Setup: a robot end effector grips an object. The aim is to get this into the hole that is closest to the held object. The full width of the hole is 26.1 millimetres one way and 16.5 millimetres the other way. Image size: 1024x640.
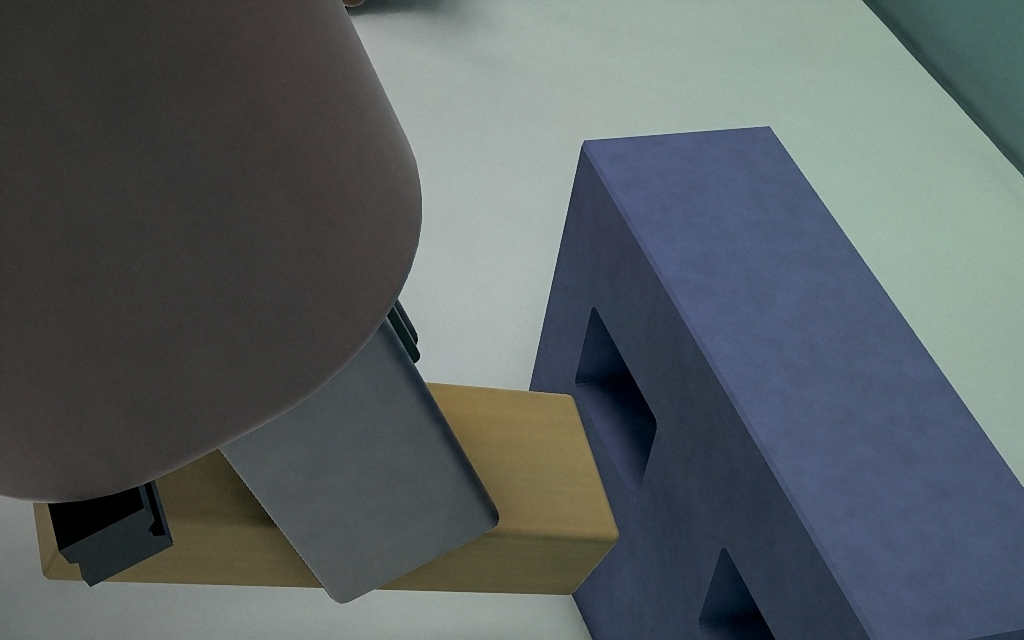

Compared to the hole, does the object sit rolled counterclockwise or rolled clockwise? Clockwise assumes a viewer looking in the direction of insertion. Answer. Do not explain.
Clockwise
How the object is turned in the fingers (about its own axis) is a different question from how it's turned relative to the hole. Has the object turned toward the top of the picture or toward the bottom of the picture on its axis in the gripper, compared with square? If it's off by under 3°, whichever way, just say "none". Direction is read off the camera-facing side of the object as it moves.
Down
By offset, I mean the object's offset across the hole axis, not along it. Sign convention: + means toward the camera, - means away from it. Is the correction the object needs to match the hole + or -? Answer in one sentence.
The correction is -.
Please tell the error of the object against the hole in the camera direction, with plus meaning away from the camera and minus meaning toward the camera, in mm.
-11.2 mm
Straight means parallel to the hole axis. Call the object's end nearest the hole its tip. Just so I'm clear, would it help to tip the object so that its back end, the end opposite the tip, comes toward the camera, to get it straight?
No
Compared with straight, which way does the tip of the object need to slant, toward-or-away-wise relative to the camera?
Toward the camera
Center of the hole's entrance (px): [614, 402]
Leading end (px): [574, 494]
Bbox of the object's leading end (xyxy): [527, 391, 624, 599]
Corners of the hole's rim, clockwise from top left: [592, 303], [658, 423], [635, 505], [573, 384]
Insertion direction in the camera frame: [0.93, -0.10, 0.34]
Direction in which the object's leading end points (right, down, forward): [0.86, 0.09, 0.50]
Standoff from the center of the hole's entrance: 0.0125 m
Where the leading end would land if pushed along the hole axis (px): [655, 482]
